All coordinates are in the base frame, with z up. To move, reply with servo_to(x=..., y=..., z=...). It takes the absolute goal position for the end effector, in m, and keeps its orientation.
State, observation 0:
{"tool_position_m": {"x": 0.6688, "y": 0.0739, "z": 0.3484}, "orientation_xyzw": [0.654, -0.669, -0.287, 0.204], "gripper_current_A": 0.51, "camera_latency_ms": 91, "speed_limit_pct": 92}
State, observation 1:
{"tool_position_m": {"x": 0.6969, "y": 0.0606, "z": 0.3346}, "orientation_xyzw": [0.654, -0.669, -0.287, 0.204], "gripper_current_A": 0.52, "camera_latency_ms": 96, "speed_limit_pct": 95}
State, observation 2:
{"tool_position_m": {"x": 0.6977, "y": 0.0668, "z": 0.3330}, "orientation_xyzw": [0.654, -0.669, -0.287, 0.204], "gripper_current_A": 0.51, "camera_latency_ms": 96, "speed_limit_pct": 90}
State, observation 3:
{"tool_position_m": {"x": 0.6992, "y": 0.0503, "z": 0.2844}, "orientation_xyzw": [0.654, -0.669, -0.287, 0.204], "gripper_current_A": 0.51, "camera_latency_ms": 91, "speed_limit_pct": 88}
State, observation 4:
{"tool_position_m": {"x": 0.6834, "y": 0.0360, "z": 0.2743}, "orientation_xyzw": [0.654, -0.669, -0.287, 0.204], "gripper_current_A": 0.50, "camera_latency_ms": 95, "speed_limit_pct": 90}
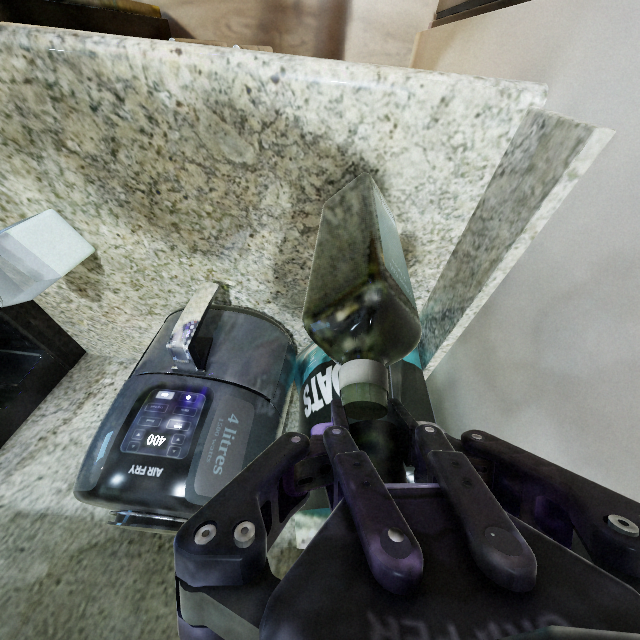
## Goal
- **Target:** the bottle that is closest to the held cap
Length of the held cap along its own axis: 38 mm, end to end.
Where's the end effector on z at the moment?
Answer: 0.2743
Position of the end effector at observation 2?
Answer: {"x": 0.6977, "y": 0.0668, "z": 0.3330}
